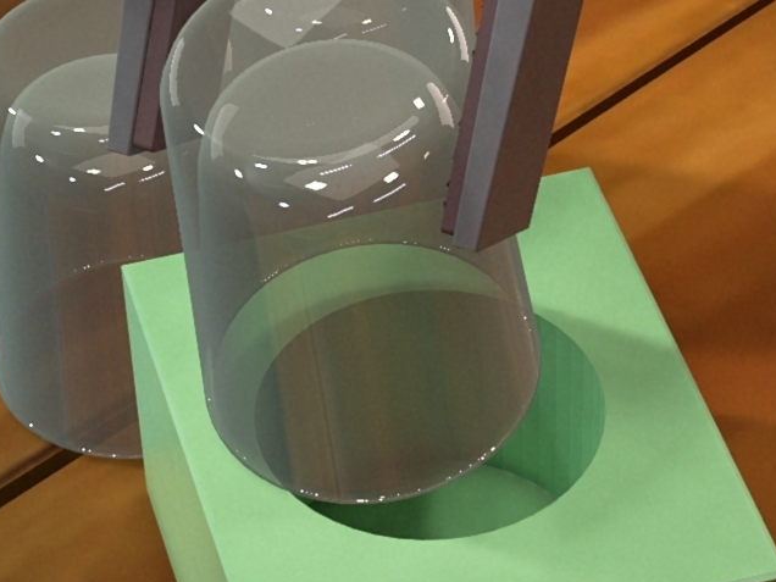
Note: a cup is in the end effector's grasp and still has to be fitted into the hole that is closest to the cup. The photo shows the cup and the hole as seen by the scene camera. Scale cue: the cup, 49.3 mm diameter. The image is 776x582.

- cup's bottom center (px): x=372, y=369
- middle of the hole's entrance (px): x=429, y=410
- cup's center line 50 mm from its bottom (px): x=330, y=141
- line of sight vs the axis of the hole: 45°
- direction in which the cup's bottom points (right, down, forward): [0.10, 0.59, 0.80]
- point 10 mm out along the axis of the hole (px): x=428, y=361
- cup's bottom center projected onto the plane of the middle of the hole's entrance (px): x=373, y=387
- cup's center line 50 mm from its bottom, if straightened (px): x=360, y=106
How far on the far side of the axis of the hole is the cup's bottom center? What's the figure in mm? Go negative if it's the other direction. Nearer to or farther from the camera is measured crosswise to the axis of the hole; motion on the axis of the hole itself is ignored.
5
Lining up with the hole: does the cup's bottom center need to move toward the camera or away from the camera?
toward
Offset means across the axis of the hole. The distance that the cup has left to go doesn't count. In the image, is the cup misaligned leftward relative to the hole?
Yes
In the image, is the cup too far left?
Yes
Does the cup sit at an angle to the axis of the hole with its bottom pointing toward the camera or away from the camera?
away
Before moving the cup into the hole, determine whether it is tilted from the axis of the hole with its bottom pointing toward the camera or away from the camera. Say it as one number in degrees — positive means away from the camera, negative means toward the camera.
7
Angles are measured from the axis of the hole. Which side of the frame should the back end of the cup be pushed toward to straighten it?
Right
